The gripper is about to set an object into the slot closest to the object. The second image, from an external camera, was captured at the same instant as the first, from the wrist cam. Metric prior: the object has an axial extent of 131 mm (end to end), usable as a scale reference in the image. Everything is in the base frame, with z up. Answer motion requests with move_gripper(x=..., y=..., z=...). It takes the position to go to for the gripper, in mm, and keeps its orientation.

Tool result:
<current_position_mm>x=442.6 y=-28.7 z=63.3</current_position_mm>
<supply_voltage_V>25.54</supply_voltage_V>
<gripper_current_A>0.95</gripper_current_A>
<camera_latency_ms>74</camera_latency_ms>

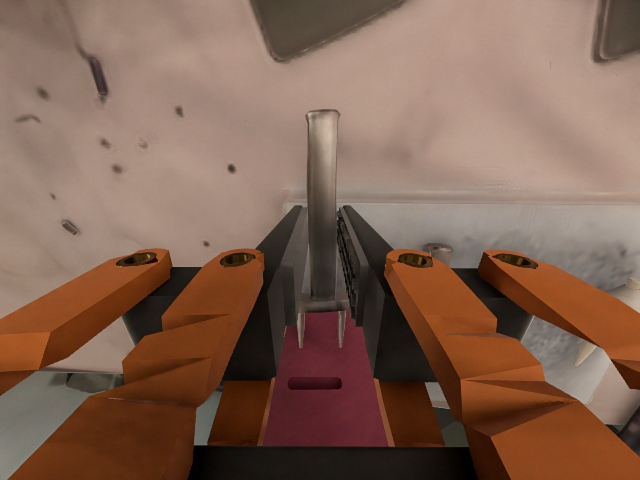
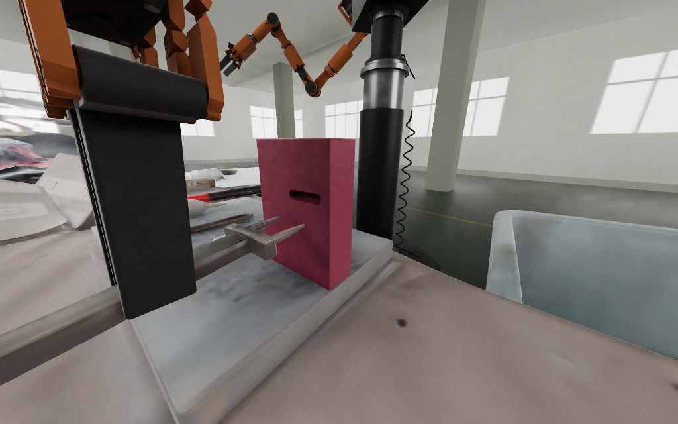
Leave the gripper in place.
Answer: move_gripper(x=442.6, y=-28.7, z=63.3)
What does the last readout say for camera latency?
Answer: 74 ms
